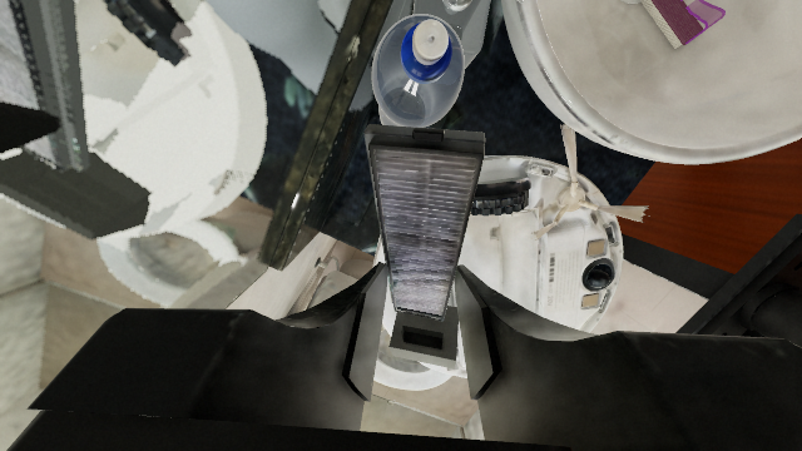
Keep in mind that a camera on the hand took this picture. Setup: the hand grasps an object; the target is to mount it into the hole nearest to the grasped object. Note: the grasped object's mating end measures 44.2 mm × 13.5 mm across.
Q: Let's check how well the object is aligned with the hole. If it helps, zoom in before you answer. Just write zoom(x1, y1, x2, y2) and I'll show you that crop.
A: zoom(310, 150, 560, 400)
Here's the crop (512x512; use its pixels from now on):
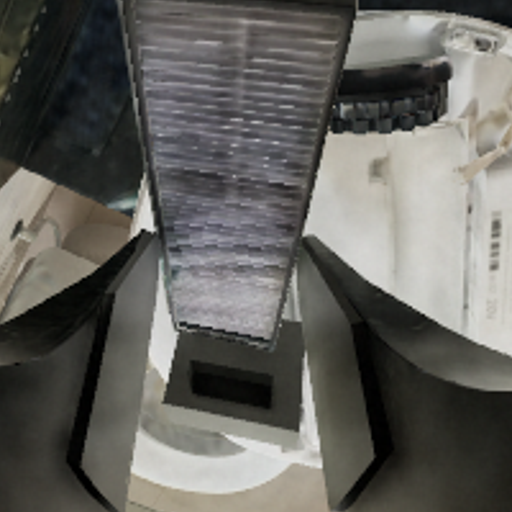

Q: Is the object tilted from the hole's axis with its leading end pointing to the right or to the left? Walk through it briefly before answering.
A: Leading end at [220, 325]
50 mm back along its center line: [222, 261]
If it were straight, that would be at [212, 261]
The difference has a component of 9.0 px to the right
At about 3.05 px/mm, that's 9.0 / 3.05 = 3.0 mm
Its back end leans asin(3.0 / 50) = 3° that way, so its leading end points to the left
Final answer: Left

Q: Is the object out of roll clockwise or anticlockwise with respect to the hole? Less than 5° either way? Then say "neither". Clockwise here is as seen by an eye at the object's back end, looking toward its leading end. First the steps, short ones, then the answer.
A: Across its leading end, its midline runs from [167, 314] to [275, 336]
Matched to the hole, that would run from [167, 315] to [275, 336]
So it's rolled about 1° clockwise
Final answer: neither

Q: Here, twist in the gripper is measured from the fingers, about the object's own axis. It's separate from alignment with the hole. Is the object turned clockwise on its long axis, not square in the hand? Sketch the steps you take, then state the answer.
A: Across its leading end, its midline runs from [167, 314] to [275, 336]
Square in the fingers, that would run from [166, 323] to [275, 327]
So it's rolled about 10° clockwise
Final answer: Yes

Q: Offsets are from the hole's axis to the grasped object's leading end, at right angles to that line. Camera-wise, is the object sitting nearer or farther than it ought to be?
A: nearer
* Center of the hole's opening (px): [228, 383]
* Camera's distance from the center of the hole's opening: 30.9 cm
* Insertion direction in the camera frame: [0.10, 0.67, 0.73]
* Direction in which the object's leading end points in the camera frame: [0.04, 0.67, 0.74]

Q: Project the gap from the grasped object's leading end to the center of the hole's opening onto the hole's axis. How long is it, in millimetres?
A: Hard to tell at this size: about 97 to 129 mm. A closer look would settle it.
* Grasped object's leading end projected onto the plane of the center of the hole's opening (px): [229, 402]
